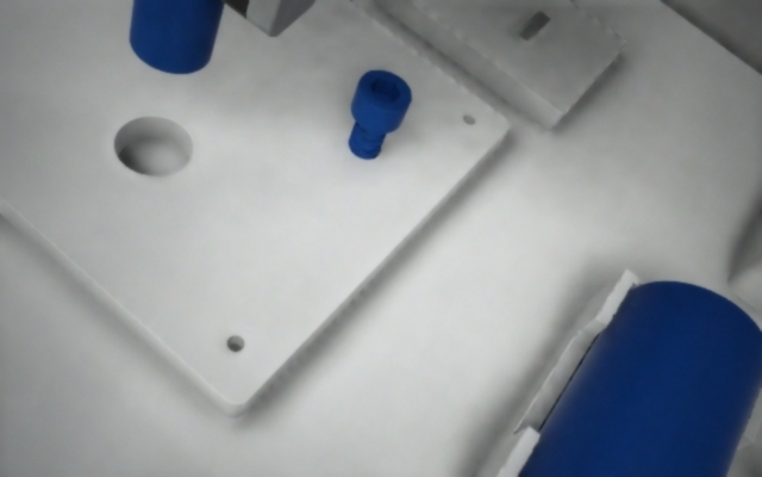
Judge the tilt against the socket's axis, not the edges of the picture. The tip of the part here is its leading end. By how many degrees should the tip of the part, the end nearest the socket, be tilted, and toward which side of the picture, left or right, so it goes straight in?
6.5° to the right
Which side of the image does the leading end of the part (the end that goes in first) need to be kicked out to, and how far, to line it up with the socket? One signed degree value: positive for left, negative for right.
-6.5°
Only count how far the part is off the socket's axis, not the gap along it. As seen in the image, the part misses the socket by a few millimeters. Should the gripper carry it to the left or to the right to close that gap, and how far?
To the left, 3.2 mm
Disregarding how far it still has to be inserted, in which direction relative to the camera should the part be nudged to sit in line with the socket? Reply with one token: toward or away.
toward
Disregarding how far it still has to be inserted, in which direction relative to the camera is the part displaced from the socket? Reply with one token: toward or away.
away
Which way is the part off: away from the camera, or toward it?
away
